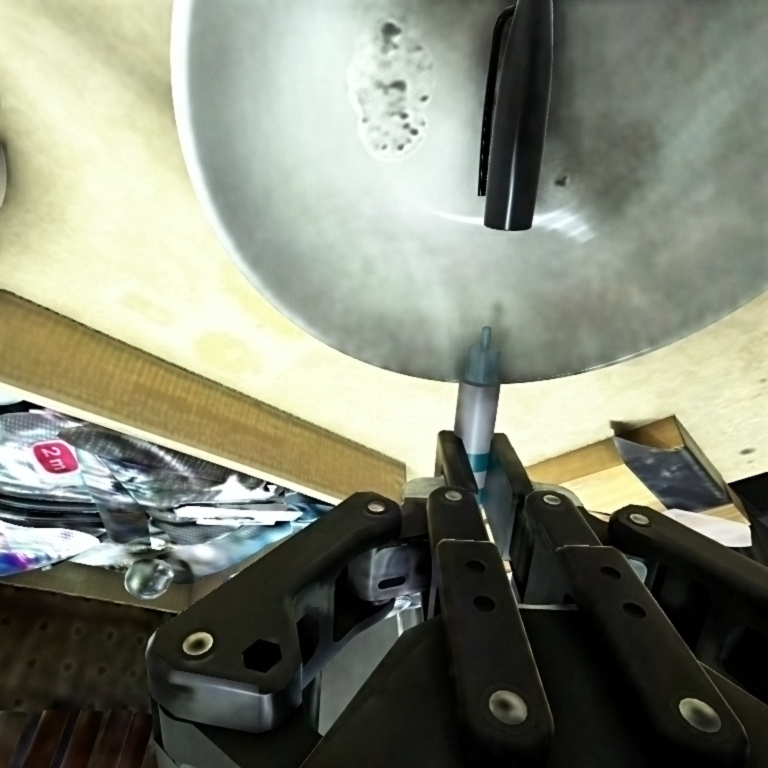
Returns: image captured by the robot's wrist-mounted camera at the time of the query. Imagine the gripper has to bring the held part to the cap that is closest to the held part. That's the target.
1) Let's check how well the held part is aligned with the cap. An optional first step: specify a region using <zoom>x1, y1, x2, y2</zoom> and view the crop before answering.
<zoom>360, 180, 640, 460</zoom>
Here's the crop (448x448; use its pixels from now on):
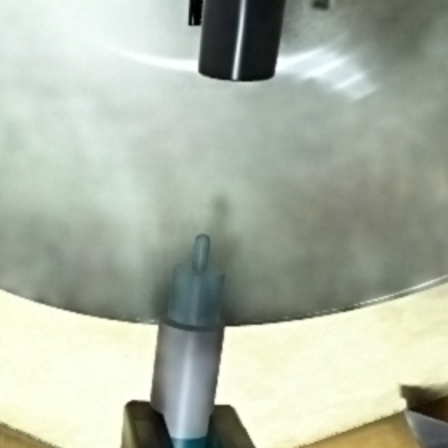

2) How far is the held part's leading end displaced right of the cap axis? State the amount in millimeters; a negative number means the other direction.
-2

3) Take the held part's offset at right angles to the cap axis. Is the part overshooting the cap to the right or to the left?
left

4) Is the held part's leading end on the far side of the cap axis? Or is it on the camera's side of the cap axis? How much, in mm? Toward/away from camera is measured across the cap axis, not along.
Far side, 2 mm

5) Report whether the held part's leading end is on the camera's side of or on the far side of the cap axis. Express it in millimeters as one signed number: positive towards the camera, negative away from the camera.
-2

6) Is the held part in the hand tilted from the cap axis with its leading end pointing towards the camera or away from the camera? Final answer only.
Away

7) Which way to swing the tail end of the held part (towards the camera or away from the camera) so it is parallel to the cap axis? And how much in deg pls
Away, 9°
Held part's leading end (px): (203, 233)
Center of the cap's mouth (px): (235, 74)
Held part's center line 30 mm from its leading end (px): (184, 387)

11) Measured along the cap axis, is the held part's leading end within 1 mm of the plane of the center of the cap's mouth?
No
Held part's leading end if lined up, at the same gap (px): (216, 238)
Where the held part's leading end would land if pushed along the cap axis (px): (221, 71)
